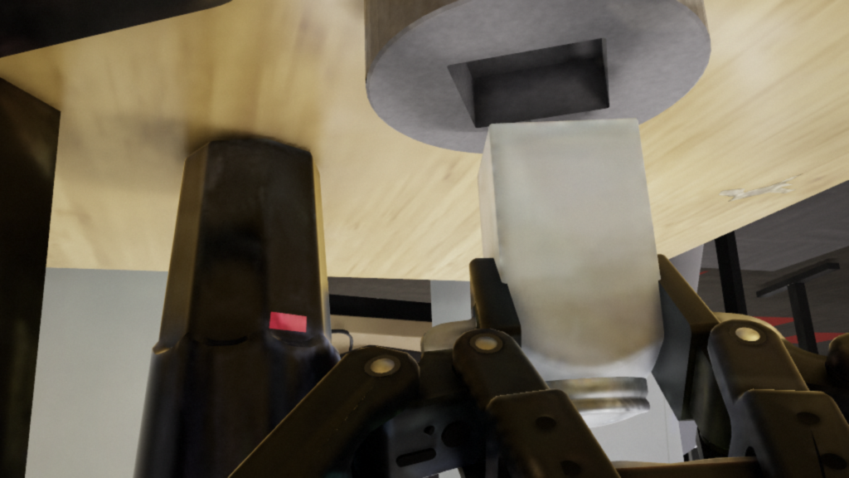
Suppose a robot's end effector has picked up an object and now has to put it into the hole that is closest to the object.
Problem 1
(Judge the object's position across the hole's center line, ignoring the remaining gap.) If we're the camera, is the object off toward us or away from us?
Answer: away from us
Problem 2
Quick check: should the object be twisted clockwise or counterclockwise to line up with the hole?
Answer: counterclockwise
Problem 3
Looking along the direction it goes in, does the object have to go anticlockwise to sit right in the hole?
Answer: Yes
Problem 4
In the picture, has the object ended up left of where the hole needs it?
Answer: No
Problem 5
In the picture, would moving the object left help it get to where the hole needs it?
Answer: Yes
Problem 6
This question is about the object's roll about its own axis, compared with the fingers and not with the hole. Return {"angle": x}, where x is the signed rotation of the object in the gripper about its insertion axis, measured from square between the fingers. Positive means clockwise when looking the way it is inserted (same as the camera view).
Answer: {"angle": 2}
